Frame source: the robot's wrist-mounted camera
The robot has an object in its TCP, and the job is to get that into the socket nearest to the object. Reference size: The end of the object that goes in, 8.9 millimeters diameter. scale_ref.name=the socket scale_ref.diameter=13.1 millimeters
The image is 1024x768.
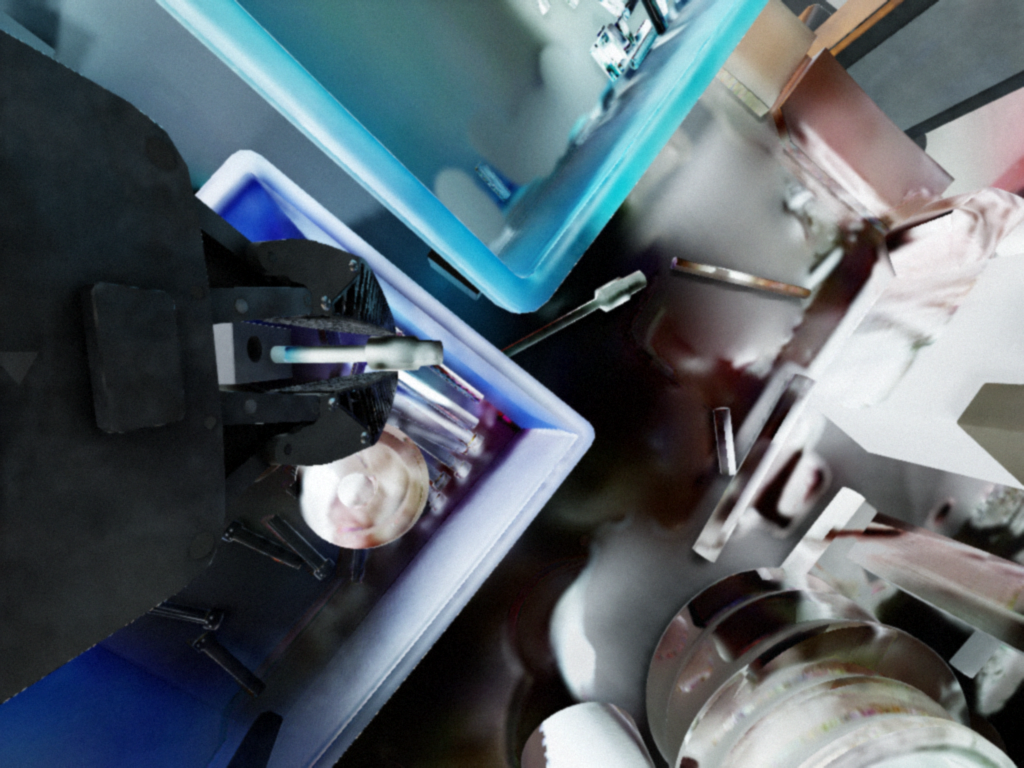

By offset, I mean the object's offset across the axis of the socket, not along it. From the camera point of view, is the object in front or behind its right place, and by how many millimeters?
Behind, 16 mm

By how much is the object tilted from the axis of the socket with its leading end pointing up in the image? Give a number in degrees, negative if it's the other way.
-1

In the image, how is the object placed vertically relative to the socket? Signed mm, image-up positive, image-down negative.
-3 mm

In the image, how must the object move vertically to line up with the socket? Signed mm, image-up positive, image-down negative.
+3 mm

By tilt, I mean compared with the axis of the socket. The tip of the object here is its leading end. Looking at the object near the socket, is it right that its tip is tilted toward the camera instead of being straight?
No
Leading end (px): [276, 354]
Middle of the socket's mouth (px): [254, 349]
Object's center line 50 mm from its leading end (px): [368, 353]
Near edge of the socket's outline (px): [246, 349]
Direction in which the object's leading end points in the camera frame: [-1.00, 0.01, 0.06]
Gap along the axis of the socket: 2 mm
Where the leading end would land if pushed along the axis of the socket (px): [271, 354]
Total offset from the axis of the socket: 16 mm
